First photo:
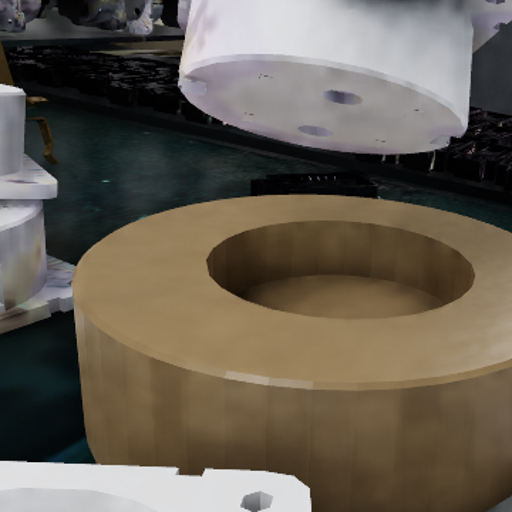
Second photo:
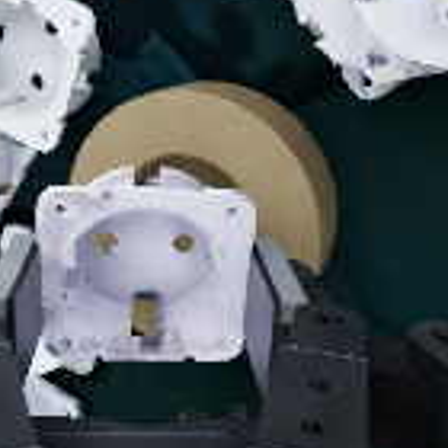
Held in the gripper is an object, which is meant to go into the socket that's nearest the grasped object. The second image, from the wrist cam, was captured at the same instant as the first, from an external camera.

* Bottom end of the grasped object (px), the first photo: x=327, y=116
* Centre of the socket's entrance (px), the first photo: x=346, y=262
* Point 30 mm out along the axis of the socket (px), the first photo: x=356, y=74
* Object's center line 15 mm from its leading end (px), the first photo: x=339, y=20
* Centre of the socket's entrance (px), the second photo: x=183, y=227
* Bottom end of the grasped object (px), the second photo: x=145, y=239
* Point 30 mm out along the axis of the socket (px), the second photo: x=135, y=263
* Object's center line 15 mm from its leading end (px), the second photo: x=144, y=272
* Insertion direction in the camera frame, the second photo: [0.41, -0.22, 0.89]
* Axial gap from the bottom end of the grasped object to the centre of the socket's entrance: 23.7 mm
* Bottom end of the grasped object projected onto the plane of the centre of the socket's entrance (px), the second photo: x=182, y=213
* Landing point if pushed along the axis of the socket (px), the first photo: x=321, y=264
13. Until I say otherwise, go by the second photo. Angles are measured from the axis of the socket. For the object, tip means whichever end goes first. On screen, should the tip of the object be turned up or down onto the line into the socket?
down
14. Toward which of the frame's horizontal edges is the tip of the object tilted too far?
Toward the top edge
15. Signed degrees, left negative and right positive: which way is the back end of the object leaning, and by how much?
+25.3°
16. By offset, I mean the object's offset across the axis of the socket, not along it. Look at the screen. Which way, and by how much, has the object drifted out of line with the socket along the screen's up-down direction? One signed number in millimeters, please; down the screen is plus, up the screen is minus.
-4.0 mm
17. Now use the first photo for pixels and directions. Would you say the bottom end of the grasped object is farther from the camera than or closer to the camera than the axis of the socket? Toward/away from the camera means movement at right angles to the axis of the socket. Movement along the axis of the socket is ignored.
Closer
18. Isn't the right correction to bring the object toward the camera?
No
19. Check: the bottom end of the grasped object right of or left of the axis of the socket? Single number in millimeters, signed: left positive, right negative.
3.8
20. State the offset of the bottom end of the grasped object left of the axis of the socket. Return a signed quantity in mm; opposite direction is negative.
3.8
